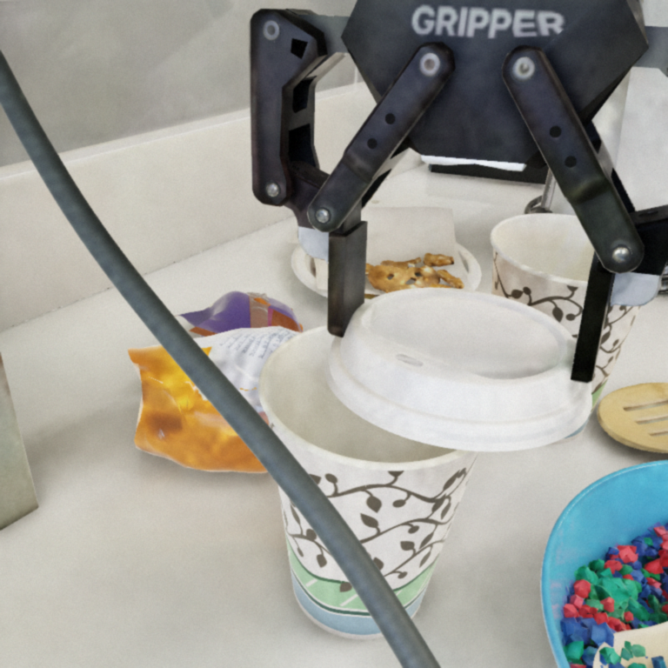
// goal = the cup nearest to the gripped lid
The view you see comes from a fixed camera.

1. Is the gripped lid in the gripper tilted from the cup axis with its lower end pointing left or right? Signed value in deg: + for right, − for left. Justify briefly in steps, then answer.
Lower end at (455, 373)
10 mm back along its center line: (459, 348)
If it were straight, that would be at (459, 350)
The difference has a component of 0.4 px left
At about 2.96 px/mm, that's 0.4 / 2.96 = 0.1 mm
Its tail end leans asin(0.1 / 10) = 1° that way, so its lower end points right
Final answer: 1
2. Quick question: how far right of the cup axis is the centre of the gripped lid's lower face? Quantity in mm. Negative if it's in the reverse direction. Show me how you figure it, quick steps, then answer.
Lower end at (455, 373), cup at (379, 382)
Gap along the axis ≈ 12.0 mm
Pushed straight on, it lands at (450, 401)
Its miss has a component of 73.3 px right
Scale that way ≈ 2.77 px/mm
Offset = 73.3 / 2.77 = 26.5 mm
Final answer: 26.5
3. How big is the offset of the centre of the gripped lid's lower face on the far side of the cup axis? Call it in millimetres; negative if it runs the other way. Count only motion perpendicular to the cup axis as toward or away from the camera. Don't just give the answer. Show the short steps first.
Lower end at (455, 373), cup at (379, 382)
Gap along the axis ≈ 12.0 mm
Pushed straight on, it lands at (450, 401)
Its miss has a component of 7.4 px towards the camera
Scale that way ≈ 1.64 px/mm
Offset = 7.4 / 1.64 = 4.5 mm
Final answer: -4.5
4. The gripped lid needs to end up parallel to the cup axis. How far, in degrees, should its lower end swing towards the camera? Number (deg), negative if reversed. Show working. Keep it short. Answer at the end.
Lower end at (455, 373)
10 mm back along its center line: (459, 348)
If it were straight, that would be at (459, 350)
The difference has a component of 1.7 px away from the camera
At about 1.58 px/mm, that's 1.7 / 1.58 = 1.1 mm
Its tail end leans asin(1.1 / 10) = 6° that way, so its lower end points towards the camera
Final answer: -6
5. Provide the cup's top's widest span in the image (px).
243 px
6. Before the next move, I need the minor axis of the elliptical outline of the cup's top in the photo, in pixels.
144 px
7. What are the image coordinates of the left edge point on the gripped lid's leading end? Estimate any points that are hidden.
(326, 356)
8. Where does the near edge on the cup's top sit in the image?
(361, 464)
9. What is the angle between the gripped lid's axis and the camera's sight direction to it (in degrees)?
62 degrees
